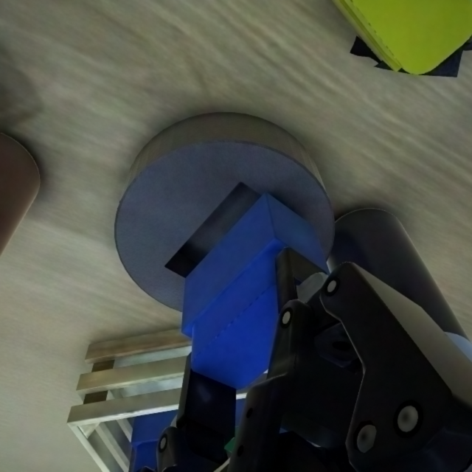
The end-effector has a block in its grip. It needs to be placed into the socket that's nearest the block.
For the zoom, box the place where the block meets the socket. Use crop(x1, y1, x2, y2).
crop(110, 80, 380, 350)
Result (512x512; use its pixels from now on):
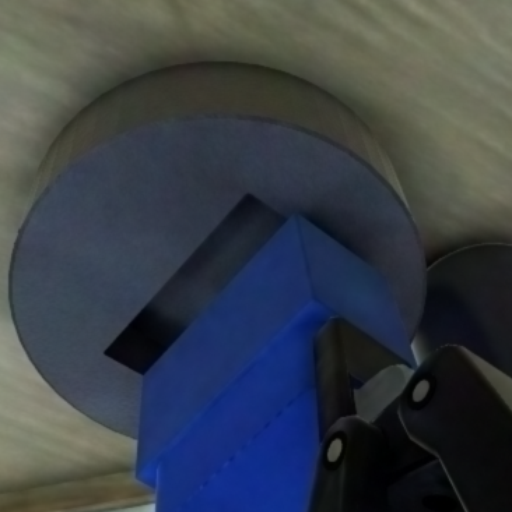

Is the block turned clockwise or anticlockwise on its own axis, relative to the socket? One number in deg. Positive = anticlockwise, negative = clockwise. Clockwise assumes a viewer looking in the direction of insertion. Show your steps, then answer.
Across its leading end, its midline runs from (187, 404) to (343, 246)
Matched to the socket, that would run from (188, 405) to (342, 245)
So it's rolled about 1° clockwise
=> -1

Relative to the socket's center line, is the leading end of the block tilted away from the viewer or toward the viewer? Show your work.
Leading end at (261, 329)
50 mm back along its center line: (276, 465)
If it were straight, that would be at (275, 475)
The difference has a component of 8.9 px toward the viewer
At about 3.26 px/mm, that's 8.9 / 3.26 = 2.7 mm
Its tail end leans asin(2.7 / 50) = 3° that way, so its leading end points away from the viewer
=> Away

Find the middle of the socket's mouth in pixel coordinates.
(219, 307)

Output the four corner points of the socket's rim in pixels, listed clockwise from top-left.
(247, 191), (345, 258), (196, 404), (102, 353)

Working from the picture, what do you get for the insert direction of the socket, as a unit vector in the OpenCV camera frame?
[-0.04, -0.59, 0.81]

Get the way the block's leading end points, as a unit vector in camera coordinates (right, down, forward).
[-0.05, -0.54, 0.84]

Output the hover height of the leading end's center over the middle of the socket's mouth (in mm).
11.1

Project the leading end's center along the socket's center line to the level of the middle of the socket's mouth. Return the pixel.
(258, 304)
